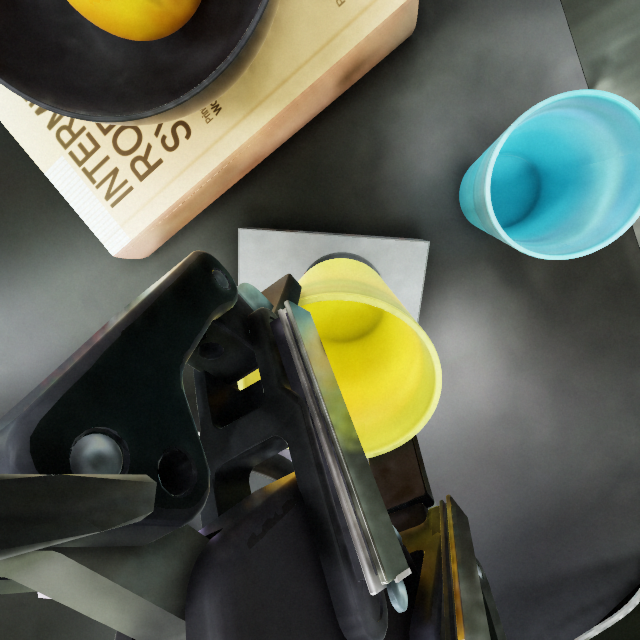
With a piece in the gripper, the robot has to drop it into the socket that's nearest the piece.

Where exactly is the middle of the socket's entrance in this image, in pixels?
(341, 294)
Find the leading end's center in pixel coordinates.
(341, 301)
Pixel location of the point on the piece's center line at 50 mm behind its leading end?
(340, 342)
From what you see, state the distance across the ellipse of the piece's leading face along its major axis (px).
93 px
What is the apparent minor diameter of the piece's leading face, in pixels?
84 px
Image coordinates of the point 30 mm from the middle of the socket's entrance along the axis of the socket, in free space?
(340, 304)
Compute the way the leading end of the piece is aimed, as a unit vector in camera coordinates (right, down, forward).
[0.06, -0.43, 0.90]
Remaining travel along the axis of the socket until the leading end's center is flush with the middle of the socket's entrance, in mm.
Hard to tell from nearly end-on: probably 31 to 57 mm. A look from the side would settle it.
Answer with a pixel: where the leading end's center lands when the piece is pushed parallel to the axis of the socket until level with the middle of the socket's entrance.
(342, 290)
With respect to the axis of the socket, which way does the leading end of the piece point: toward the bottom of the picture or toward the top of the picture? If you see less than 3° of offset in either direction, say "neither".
up
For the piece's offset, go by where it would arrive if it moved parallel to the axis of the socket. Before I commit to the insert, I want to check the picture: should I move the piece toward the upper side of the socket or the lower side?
Move it toward the lower side in the picture.
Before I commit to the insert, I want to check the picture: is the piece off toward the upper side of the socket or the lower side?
It's off toward the upper side in the picture.
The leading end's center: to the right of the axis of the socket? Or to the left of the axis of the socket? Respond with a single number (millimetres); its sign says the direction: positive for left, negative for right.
-0.3
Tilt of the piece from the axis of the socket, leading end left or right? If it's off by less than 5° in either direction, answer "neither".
neither
